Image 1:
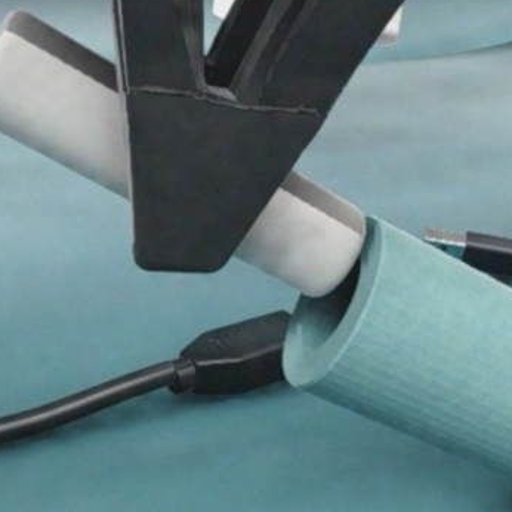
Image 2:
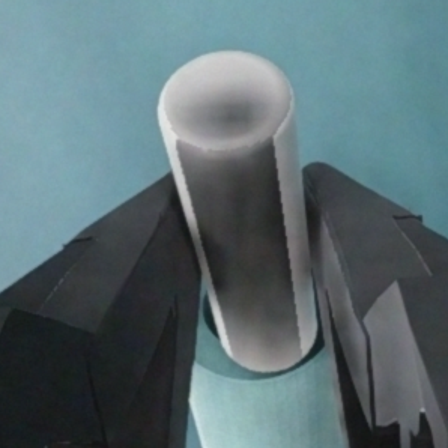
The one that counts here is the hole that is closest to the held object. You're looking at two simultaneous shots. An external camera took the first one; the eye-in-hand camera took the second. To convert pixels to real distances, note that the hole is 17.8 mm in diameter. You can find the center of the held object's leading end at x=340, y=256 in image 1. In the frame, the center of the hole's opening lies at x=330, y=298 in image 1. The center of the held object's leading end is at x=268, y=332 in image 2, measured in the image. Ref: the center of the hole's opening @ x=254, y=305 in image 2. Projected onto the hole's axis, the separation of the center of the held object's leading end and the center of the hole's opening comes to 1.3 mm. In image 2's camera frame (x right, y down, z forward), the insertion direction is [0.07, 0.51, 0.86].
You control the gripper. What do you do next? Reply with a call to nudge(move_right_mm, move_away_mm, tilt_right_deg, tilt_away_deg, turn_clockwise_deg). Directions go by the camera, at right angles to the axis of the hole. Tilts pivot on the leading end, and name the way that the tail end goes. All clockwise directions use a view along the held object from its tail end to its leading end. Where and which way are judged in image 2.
nudge(-1.9, 6.6, 2, 3, 0)

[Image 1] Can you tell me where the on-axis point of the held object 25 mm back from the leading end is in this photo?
x=203, y=179

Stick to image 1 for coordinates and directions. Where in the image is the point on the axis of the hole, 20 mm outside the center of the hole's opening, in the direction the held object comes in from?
x=217, y=244

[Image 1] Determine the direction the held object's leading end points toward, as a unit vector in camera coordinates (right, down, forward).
[0.77, 0.46, 0.44]

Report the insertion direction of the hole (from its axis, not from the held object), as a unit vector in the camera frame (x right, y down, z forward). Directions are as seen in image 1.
[0.80, 0.43, 0.41]

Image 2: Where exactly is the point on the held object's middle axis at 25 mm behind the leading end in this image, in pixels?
x=255, y=251

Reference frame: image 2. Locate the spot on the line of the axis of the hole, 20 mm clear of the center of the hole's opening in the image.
x=244, y=235

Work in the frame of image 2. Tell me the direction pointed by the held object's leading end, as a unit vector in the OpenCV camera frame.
[0.09, 0.46, 0.88]

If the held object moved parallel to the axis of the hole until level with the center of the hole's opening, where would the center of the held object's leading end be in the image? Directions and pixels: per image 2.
x=269, y=336

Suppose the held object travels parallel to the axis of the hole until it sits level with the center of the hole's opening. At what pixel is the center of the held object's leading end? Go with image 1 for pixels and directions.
x=347, y=259

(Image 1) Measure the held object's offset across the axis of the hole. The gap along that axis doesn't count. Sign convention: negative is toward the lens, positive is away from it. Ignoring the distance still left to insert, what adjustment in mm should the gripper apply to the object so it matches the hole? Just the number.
-1.1

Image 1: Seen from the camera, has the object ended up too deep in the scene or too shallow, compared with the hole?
Too deep
